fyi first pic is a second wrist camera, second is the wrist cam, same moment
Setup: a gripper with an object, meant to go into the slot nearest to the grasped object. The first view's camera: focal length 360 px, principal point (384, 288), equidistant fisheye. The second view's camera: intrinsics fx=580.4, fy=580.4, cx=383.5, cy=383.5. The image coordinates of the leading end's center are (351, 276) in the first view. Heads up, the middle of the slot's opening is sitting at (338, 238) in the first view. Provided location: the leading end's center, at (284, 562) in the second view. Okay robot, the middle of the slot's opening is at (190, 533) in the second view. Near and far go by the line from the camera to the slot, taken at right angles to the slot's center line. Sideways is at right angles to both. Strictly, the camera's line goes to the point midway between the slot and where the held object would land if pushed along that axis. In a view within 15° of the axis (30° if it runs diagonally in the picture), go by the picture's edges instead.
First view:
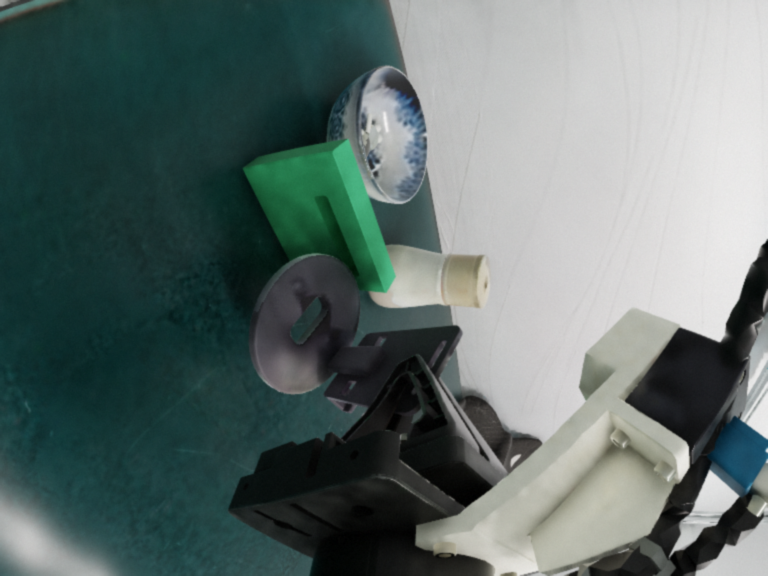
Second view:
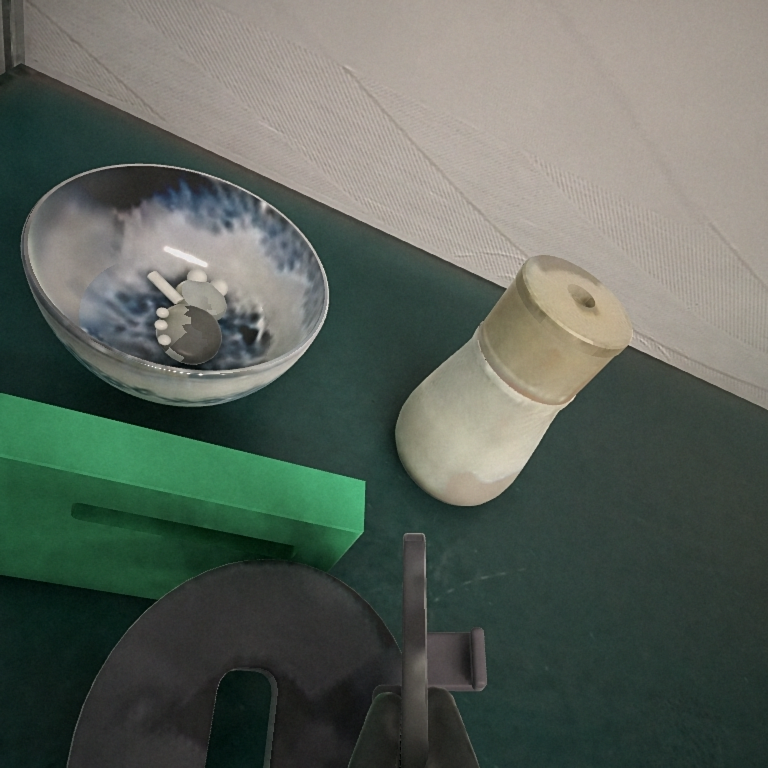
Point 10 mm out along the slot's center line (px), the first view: (330, 248)
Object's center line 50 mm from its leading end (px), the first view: (305, 333)
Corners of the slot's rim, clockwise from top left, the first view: (313, 196), (326, 195), (360, 276), (348, 275)
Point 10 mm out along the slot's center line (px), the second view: (181, 567)
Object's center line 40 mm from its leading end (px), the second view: (266, 721)
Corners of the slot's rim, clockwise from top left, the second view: (72, 501), (301, 546), (291, 560), (70, 518)
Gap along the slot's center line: 4 mm
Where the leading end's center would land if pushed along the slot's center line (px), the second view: (286, 549)
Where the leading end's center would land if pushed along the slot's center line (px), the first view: (354, 272)

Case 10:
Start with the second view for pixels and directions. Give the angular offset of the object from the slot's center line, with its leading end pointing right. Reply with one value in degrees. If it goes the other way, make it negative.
-1

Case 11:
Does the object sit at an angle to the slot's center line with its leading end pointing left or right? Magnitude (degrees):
Left, 1°

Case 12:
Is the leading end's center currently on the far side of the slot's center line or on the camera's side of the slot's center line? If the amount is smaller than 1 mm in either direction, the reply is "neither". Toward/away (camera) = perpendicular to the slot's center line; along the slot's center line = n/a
Far side

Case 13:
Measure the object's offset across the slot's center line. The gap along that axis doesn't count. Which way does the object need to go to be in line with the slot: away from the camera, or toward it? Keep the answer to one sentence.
It needs to go toward the camera.

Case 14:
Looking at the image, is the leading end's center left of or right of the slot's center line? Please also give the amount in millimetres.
Right, 28 mm

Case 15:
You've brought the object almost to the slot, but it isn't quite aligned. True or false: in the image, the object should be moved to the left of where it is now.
True

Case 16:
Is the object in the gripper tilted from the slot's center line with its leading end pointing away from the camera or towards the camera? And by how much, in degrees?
Towards, 9°

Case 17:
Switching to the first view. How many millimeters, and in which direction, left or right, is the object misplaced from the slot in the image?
21 mm, right

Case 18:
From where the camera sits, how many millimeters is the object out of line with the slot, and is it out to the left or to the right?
21 mm, to the right

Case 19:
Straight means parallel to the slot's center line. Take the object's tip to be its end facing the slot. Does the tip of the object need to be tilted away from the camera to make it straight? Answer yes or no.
yes

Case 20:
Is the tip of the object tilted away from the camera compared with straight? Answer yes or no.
no
